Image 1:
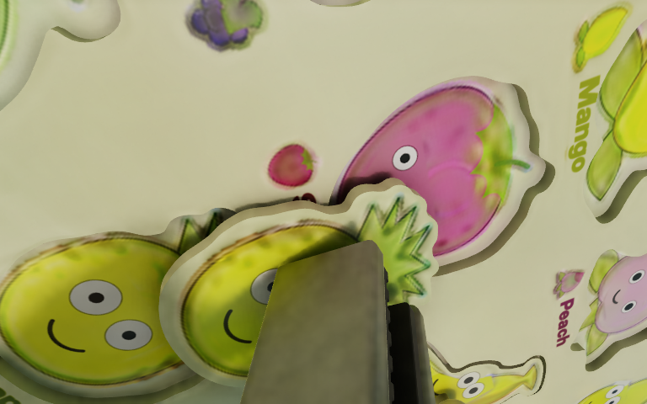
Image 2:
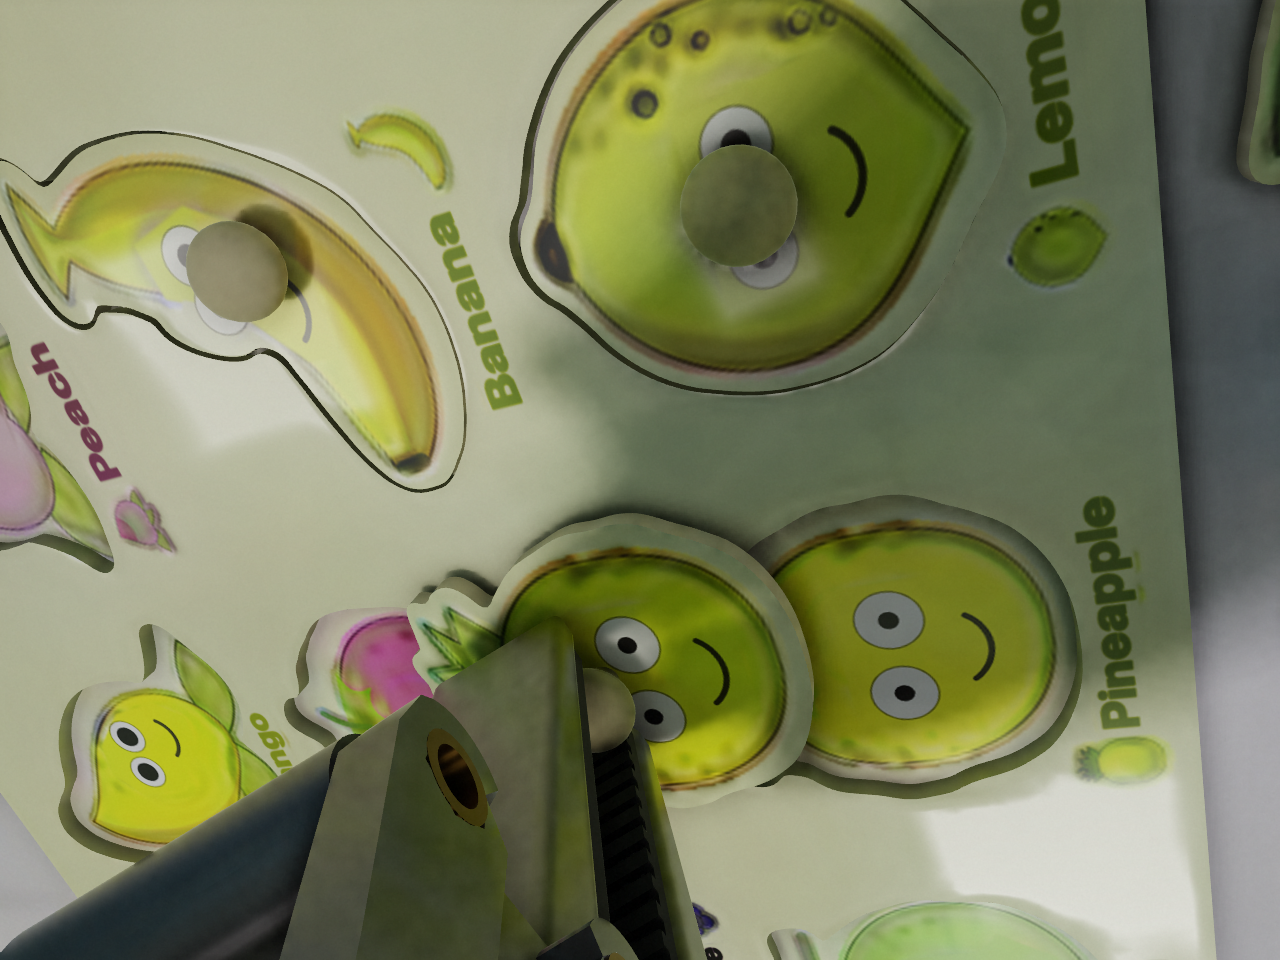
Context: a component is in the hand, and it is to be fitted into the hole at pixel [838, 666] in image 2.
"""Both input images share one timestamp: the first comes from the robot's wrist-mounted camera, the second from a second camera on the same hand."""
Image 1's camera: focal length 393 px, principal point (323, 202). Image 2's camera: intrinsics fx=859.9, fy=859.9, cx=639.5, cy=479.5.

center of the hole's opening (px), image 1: (152, 321)
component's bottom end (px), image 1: (309, 285)
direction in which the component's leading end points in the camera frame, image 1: [-0.28, -0.49, 0.83]
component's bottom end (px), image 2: (605, 671)
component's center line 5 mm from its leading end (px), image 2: (595, 692)
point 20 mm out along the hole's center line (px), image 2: (836, 763)
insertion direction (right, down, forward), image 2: [0.21, -0.42, 0.88]
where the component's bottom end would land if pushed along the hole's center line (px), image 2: (608, 663)
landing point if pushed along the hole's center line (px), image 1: (307, 280)

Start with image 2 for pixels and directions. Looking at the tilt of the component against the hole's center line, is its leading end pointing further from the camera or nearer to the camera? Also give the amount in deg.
nearer, 1°

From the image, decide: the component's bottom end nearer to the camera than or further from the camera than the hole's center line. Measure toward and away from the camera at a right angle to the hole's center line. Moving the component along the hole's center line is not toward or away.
further

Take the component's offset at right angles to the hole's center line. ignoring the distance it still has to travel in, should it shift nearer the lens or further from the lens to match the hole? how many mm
nearer the lens, 10 mm

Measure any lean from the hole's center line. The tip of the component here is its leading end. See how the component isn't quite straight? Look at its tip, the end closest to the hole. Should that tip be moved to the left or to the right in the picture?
Left

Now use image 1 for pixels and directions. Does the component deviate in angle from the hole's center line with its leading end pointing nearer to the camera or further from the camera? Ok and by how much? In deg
0°
